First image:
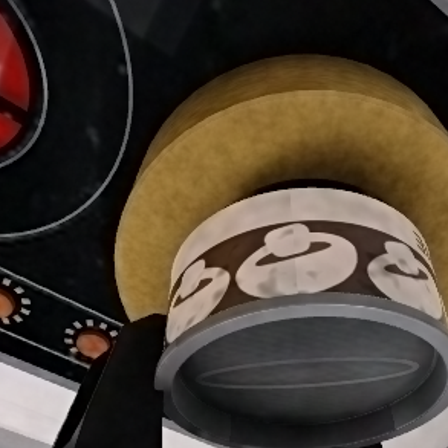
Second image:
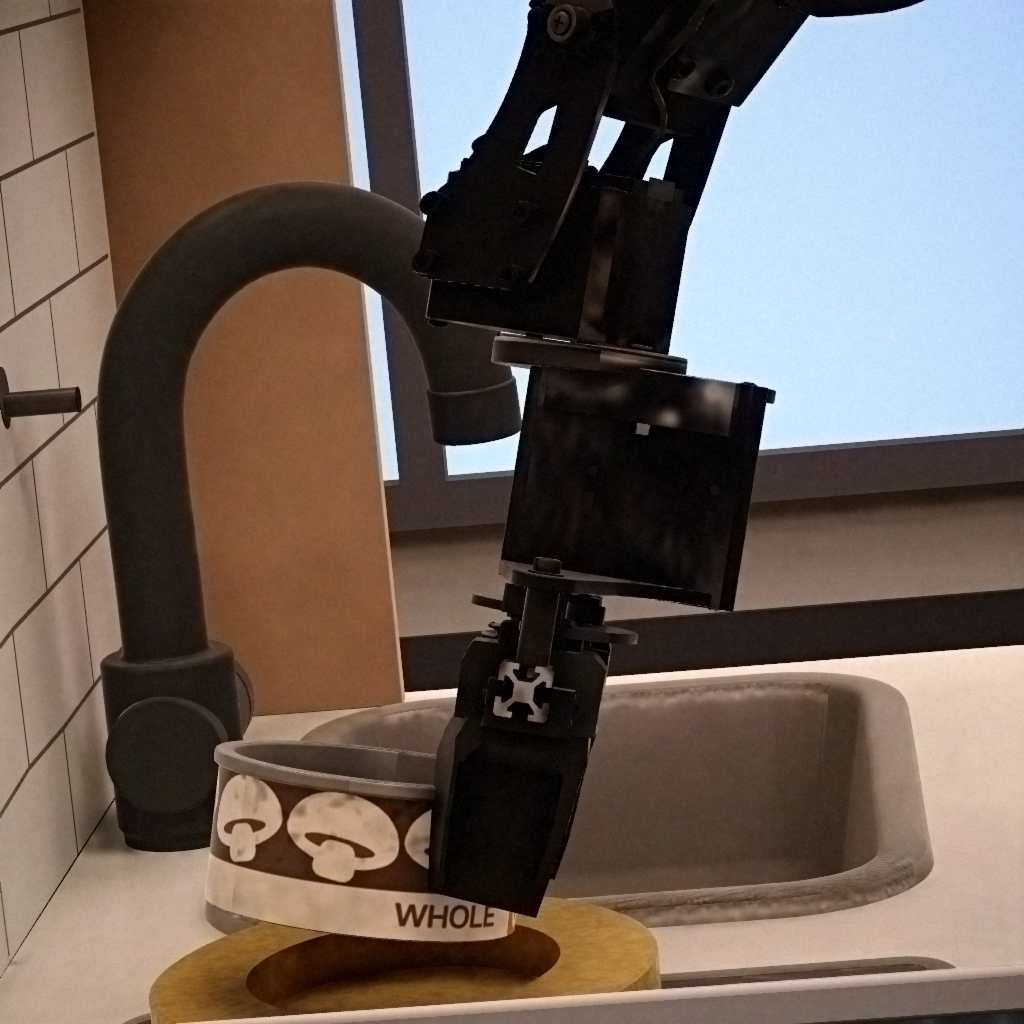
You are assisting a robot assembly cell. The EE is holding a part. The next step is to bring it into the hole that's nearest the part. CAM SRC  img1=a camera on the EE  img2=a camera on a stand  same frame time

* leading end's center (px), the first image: (298, 287)
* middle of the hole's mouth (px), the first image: (302, 287)
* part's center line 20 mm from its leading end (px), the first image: (304, 355)
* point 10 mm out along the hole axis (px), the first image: (305, 309)
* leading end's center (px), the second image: (359, 913)
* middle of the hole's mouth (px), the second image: (403, 965)
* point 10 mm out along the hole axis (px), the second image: (398, 918)
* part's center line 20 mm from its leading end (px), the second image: (370, 816)
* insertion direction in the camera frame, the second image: [0.09, 0.98, 0.17]
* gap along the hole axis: 13.8 mm
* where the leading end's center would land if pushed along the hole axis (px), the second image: (366, 978)
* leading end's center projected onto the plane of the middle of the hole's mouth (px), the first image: (295, 257)

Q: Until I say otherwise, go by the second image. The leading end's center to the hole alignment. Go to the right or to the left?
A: right

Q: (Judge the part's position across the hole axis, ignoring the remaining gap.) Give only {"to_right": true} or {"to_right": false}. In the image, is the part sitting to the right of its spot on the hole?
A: {"to_right": false}

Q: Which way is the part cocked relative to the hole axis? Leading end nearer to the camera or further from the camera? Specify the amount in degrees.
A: 7 degrees nearer

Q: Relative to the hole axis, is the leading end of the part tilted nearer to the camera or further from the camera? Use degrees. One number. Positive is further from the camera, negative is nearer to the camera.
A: -7

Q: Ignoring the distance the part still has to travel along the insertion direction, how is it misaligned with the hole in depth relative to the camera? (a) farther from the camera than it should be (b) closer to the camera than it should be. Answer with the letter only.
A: b

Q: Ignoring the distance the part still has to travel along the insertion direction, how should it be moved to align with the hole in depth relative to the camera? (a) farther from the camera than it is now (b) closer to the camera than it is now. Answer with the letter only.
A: a

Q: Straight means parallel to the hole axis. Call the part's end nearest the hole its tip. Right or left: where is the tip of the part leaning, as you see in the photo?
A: left

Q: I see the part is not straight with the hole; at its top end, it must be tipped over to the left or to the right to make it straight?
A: It must be tipped to the left.
